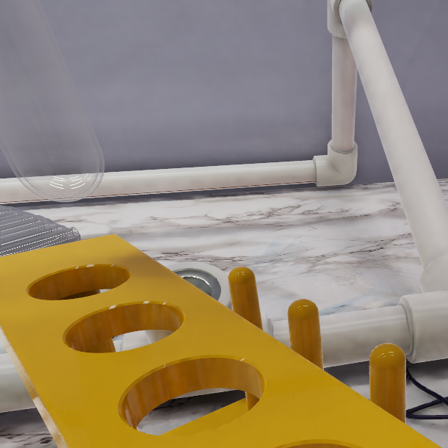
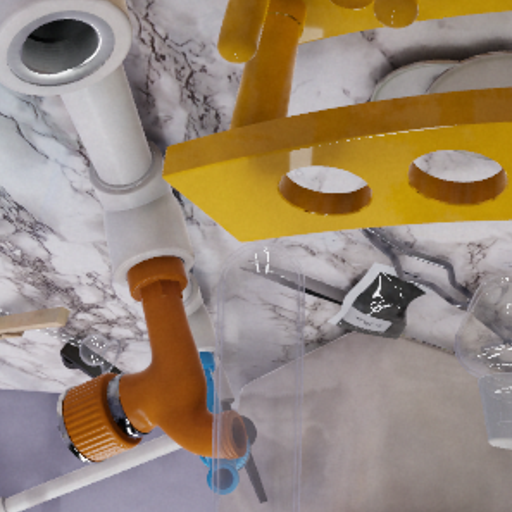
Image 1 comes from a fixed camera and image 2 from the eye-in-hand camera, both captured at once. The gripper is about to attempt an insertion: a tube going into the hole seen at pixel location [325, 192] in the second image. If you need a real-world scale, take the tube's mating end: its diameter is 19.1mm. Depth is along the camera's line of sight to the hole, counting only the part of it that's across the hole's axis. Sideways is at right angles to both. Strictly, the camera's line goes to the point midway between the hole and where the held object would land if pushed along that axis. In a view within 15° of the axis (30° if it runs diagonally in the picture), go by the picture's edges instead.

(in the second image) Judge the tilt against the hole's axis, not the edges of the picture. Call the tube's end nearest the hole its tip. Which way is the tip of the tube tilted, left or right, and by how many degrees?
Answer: Left, 5.7 degrees

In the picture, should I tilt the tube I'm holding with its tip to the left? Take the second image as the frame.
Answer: No

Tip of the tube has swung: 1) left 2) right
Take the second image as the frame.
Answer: 1

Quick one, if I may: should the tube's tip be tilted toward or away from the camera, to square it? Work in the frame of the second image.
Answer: Away

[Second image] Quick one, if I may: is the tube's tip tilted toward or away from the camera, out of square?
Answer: Toward

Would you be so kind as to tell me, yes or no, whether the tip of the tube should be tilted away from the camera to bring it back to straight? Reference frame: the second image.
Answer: Yes

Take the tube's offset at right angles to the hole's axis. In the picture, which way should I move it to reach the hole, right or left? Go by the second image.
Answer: right
